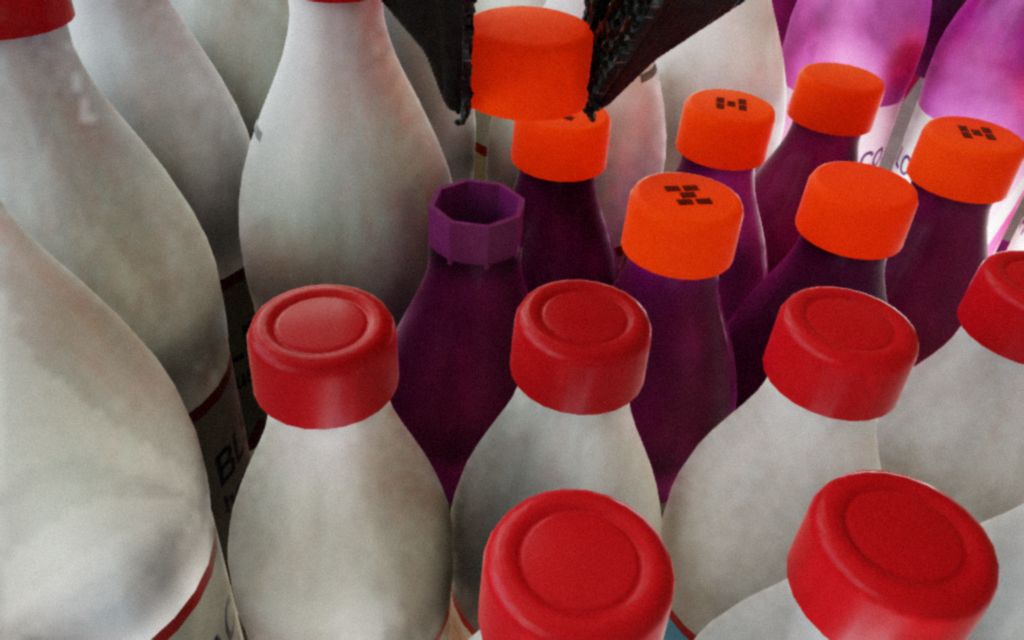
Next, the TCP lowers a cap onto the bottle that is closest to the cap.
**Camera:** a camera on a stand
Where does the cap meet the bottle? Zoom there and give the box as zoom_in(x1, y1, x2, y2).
zoom_in(370, 0, 690, 320)
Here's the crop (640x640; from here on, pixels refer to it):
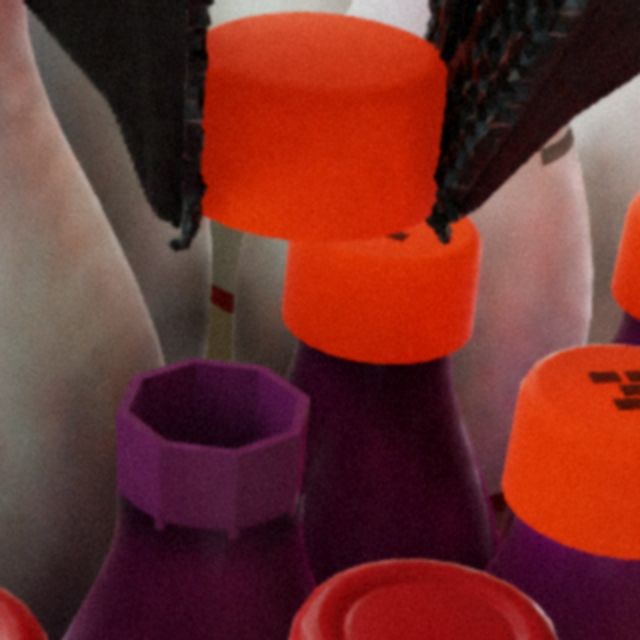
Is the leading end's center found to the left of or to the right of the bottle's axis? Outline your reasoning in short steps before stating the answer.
Leading end at (309, 186), bottle at (214, 404)
Gap along the axis ≈ 29.8 mm
Pushed straight on, it lands at (293, 413)
Its miss has a component of 79.1 px right
Scale that way ≈ 7.92 px/mm
Offset = 79.1 / 7.92 = 10.0 mm
So: right
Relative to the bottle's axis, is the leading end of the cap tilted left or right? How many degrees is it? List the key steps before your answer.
Leading end at (309, 186)
10 mm back along its center line: (314, 101)
If it were straight, that would be at (315, 101)
The difference has a component of 1.0 px left
At about 8.96 px/mm, that's 1.0 / 8.96 = 0.1 mm
Its top leans asin(0.1 / 10) = 1° that way, so its leading end points right
So: right, 1°
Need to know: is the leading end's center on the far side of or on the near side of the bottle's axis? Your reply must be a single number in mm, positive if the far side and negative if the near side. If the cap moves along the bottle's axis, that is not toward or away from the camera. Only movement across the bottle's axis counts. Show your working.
Leading end at (309, 186), bottle at (214, 404)
Gap along the axis ≈ 29.8 mm
Pushed straight on, it lands at (293, 413)
Its miss has a component of 4.5 px to the near side
Scale that way ≈ 3.94 px/mm
Offset = 4.5 / 3.94 = 1.1 mm
So: -1.1
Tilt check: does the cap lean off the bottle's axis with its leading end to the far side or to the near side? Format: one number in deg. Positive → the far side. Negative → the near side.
0
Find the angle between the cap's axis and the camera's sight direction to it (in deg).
68°
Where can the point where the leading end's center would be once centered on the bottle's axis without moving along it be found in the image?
(223, 177)
